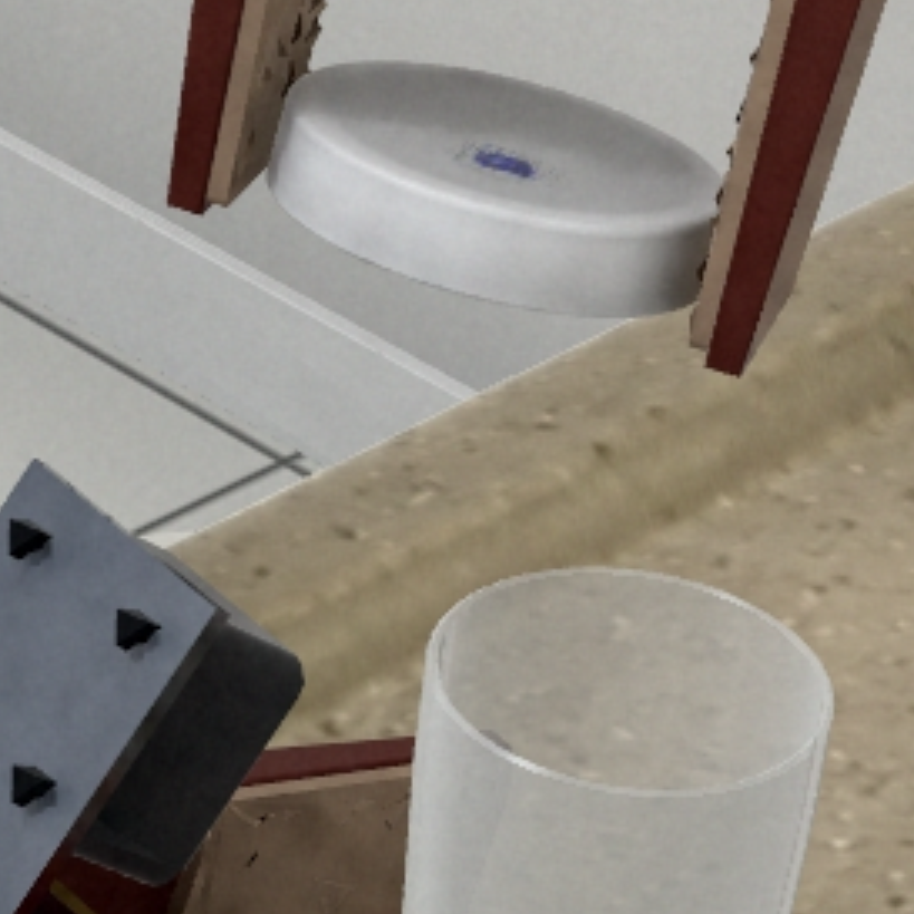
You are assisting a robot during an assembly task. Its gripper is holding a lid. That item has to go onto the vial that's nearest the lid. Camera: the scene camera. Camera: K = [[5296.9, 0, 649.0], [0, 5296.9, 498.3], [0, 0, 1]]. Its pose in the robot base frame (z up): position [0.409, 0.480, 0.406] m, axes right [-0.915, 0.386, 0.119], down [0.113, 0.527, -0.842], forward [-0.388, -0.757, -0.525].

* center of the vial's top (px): (631, 674)
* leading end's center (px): (489, 228)
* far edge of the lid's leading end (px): (497, 160)
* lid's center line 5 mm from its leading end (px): (501, 179)
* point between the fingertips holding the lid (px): (484, 239)
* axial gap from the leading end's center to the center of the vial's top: 37.7 mm
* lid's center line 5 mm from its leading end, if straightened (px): (495, 182)
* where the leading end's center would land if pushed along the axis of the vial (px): (450, 560)
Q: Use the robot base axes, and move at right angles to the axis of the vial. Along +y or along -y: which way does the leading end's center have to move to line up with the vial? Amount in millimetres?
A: +y, 22.5 mm
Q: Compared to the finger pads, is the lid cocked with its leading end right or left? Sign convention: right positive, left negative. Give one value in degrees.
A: 0
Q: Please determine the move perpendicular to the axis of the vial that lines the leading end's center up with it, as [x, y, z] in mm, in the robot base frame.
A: [-10.0, 22.5, 0.0]
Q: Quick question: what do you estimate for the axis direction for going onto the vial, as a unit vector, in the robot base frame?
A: [0.00, 0.00, -1.00]
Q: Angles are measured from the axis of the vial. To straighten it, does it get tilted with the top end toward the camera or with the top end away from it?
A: Top toward
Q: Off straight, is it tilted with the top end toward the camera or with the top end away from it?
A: Top away
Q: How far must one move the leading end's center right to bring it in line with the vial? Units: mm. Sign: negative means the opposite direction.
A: +18.9
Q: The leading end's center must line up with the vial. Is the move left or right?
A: right
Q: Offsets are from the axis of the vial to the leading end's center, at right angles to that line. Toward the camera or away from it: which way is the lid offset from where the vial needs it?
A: Away
